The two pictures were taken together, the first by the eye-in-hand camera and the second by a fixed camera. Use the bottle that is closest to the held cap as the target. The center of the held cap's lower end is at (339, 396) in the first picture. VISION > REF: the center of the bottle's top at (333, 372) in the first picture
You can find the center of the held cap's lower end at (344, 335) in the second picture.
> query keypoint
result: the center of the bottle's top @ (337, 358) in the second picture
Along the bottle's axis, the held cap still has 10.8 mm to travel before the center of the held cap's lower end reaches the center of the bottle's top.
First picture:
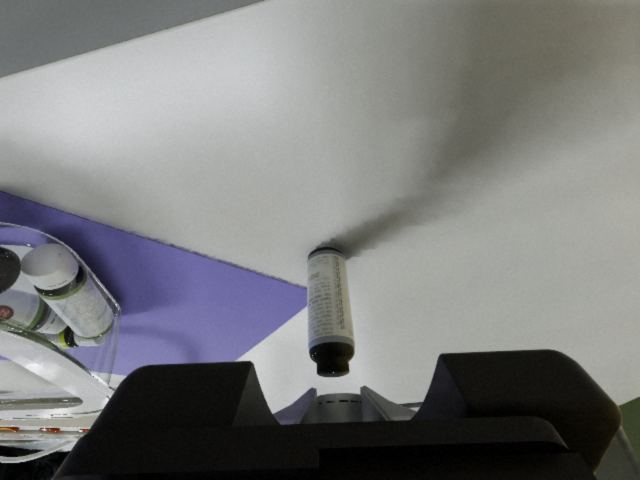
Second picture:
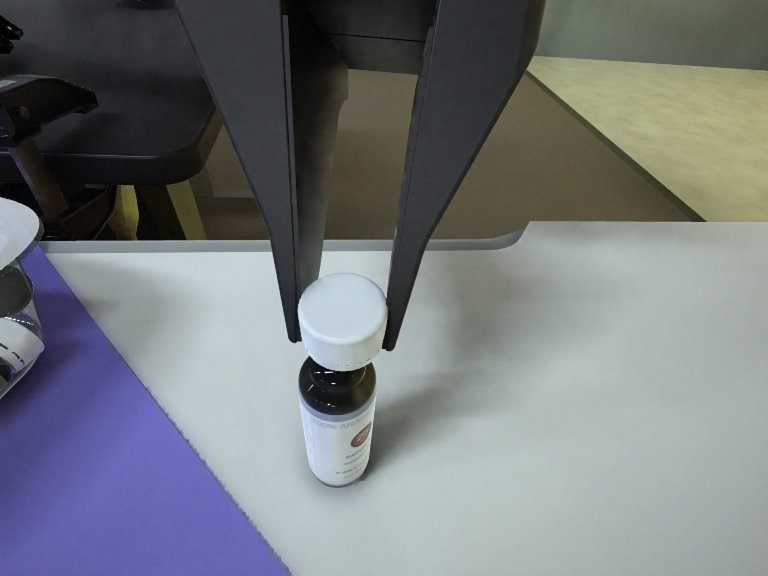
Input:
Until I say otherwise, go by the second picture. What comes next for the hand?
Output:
Swing the held cap's rear end 2° right and 6° to the far side, pivoting on its leading end. Move the held cap 2.0 mm left. Then push it straight on.
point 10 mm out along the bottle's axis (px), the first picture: (334, 394)
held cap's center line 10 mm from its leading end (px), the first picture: (340, 420)
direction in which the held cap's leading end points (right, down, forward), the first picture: [-0.02, -0.84, 0.54]
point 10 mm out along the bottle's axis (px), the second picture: (337, 336)
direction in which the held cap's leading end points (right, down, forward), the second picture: [-0.05, 0.64, 0.77]
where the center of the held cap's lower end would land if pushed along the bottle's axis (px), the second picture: (344, 359)
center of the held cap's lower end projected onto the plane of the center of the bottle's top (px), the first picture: (337, 372)

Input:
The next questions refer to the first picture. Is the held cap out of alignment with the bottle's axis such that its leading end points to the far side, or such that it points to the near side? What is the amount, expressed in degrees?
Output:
6° to the near side

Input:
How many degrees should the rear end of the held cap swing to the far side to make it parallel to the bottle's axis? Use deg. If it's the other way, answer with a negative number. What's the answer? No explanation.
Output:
-6
